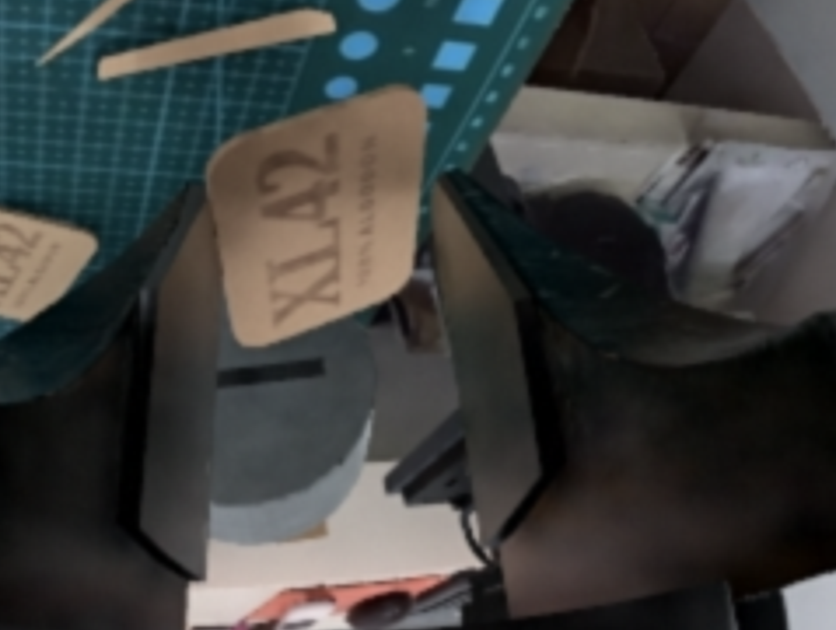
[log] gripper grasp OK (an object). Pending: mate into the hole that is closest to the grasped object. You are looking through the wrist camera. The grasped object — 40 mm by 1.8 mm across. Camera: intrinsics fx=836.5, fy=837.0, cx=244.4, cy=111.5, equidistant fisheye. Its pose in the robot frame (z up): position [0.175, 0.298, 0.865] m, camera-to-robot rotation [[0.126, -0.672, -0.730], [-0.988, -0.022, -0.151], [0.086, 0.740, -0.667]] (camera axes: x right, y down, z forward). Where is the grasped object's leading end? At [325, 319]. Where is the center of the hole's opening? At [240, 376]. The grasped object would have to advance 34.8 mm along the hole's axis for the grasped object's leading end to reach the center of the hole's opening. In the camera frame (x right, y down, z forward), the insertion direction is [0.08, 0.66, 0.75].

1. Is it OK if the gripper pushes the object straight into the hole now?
Not yet. Tilt the object's tail end 7° nearer to the camera, pivoting on its leading end. Twist it 16° clockwise, as seen from its tail end. Shift the object 20.7 mm to the left and 4.0 mm further from the camera. Then push it straight in.

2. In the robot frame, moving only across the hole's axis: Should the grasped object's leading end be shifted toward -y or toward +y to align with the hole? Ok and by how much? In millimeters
20.2 mm +y

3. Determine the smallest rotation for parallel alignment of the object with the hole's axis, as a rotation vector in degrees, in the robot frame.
[1, -6, 0]

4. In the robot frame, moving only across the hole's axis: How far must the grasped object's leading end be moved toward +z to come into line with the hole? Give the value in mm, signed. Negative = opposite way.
-4.4

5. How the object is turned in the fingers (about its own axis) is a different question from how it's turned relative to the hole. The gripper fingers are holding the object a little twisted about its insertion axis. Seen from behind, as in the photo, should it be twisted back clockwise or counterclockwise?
Clockwise

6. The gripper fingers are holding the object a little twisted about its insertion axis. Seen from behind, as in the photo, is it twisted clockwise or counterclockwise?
Counterclockwise

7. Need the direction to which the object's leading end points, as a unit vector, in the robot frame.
[-0.97, -0.20, 0.12]
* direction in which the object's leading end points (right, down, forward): [0.09, 0.74, 0.66]
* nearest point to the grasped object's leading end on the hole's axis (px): [226, 312]
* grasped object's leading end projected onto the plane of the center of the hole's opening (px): [324, 383]
